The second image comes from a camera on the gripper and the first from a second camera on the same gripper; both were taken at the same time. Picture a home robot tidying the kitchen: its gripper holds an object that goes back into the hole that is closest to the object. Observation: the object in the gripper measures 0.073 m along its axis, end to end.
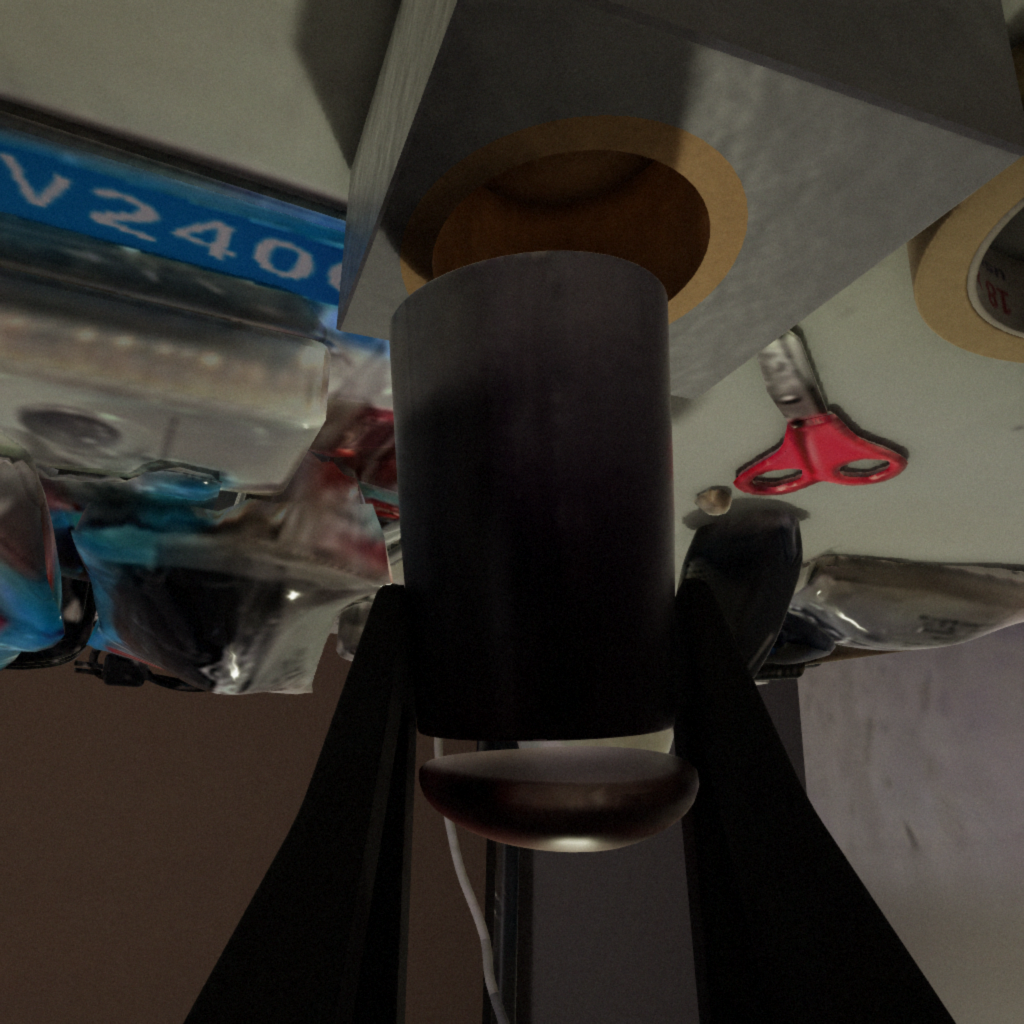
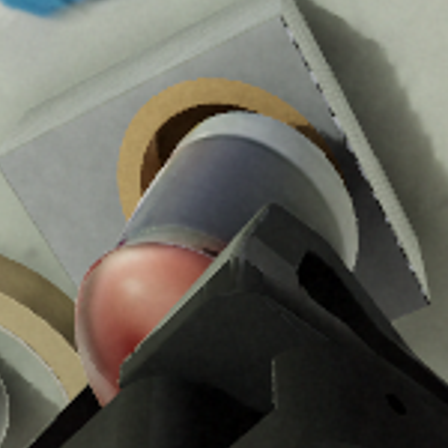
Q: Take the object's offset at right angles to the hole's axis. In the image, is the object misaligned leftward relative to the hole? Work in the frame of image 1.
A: Yes

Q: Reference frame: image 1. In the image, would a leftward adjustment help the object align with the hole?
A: No

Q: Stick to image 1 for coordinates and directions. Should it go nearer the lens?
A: No

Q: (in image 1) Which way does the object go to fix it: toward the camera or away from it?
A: Away from the camera, 3.2 mm.

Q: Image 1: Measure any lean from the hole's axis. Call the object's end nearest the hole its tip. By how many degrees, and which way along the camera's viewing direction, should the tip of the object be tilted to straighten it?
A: 9° away from the camera

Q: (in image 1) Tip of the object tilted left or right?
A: Left

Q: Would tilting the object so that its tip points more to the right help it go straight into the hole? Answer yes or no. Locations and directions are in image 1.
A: yes

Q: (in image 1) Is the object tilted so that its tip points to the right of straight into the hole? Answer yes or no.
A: no
